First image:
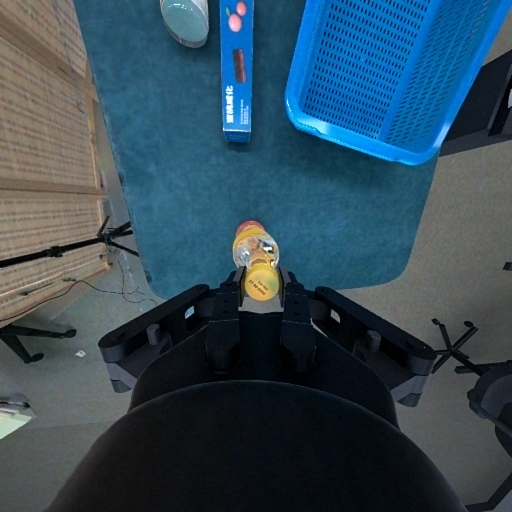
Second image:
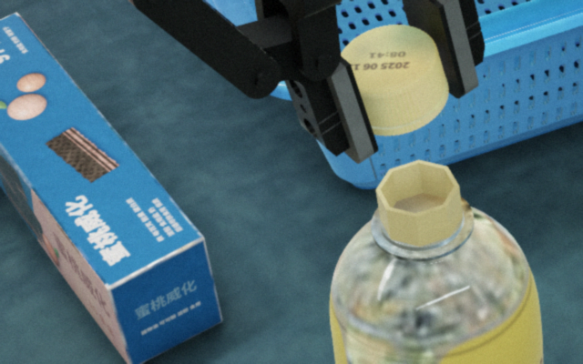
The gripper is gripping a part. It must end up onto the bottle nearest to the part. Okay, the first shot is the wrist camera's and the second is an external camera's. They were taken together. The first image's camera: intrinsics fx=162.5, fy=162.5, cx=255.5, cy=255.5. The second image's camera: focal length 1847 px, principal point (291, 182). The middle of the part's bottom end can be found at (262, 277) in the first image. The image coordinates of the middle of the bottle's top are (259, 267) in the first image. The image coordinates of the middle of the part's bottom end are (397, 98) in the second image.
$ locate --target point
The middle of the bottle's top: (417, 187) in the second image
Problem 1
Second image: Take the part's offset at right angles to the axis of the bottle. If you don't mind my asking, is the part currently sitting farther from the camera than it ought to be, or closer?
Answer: farther
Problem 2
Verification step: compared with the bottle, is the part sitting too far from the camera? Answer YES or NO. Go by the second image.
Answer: YES
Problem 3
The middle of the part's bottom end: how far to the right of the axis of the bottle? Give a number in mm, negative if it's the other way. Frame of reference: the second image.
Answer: -2.1
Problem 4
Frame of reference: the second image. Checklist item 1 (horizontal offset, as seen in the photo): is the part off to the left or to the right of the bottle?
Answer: Left
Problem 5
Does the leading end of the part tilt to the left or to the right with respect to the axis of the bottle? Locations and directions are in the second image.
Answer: right
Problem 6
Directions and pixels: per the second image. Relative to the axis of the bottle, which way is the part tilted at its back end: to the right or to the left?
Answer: left
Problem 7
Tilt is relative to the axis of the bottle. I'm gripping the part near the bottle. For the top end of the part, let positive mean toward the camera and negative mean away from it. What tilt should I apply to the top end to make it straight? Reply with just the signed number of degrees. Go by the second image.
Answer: -3
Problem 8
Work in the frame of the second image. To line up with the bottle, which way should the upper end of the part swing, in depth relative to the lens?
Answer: Away from the lens
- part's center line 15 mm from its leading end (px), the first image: (261, 285)
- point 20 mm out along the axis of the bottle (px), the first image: (261, 274)
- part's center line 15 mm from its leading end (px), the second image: (386, 62)
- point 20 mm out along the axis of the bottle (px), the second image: (410, 138)
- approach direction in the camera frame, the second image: [0.15, 0.73, 0.66]
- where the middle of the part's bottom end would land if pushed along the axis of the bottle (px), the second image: (409, 184)
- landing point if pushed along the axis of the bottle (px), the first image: (258, 264)
